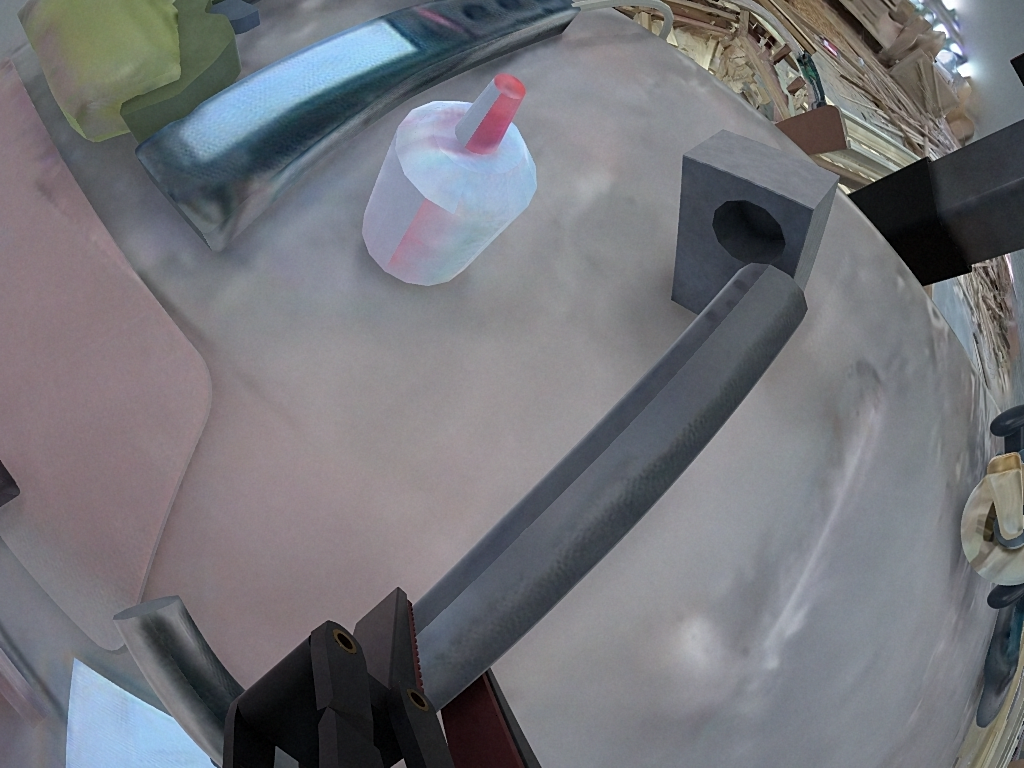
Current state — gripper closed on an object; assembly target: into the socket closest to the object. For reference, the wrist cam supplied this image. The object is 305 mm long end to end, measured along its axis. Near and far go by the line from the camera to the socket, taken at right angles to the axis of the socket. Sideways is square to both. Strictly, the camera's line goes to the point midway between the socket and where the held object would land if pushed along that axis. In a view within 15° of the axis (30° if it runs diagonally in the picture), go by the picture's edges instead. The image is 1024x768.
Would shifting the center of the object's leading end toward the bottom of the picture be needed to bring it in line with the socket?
No

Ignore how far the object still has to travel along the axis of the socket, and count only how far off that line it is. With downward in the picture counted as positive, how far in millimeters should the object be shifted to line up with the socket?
-27.3 mm

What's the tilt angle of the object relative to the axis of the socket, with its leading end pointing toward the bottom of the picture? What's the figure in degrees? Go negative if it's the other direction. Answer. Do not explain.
-1

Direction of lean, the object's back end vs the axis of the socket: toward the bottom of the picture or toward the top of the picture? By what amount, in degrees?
Down, 1°

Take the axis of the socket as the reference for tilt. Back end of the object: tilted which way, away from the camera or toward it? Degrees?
Away from the camera, 5°

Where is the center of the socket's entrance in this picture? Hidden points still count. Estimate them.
(747, 233)

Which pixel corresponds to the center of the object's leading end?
(771, 294)

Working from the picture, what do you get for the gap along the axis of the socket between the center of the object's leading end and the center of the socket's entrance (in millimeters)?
19.3 mm

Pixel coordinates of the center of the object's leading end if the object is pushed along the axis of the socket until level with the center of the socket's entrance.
(787, 274)

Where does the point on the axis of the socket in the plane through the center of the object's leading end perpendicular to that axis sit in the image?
(730, 251)

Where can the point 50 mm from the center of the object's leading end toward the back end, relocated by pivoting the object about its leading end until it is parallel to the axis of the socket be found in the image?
(718, 359)
